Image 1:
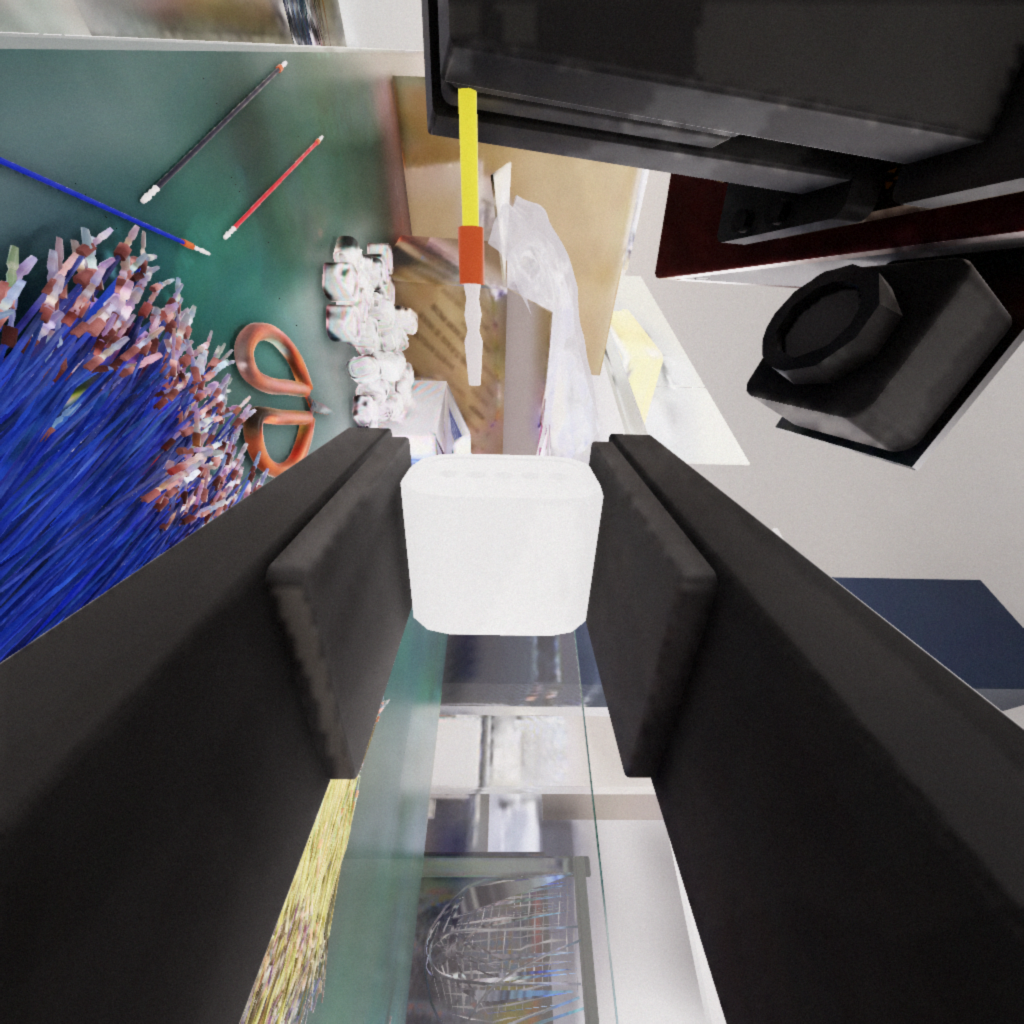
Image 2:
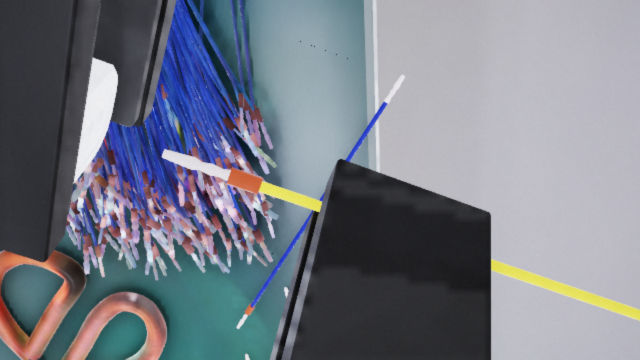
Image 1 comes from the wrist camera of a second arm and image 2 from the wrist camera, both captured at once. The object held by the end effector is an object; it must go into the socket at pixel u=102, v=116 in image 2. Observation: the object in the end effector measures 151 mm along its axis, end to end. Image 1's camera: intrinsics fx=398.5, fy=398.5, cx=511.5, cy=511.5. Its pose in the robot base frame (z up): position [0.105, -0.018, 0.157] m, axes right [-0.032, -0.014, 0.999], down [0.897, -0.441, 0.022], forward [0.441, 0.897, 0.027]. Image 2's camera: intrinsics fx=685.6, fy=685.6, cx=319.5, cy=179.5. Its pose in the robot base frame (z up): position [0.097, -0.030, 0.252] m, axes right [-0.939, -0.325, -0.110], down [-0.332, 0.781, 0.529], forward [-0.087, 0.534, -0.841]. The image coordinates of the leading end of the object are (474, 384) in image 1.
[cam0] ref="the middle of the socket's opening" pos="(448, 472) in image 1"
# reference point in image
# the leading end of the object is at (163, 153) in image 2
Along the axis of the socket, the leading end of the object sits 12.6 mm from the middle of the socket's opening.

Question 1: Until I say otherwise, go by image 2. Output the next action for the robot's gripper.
Shift the object 2.6 mm toward the top of the picture and 3.1 mm away from the viewer. Then slide it straight in.
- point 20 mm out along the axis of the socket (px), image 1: (442, 323)
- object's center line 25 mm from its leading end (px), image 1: (468, 146)
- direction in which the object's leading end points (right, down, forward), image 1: [-0.02, 0.90, 0.44]
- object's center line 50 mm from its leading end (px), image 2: (430, 244)
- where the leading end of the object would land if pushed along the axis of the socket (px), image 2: (92, 128)
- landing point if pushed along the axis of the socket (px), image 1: (475, 471)
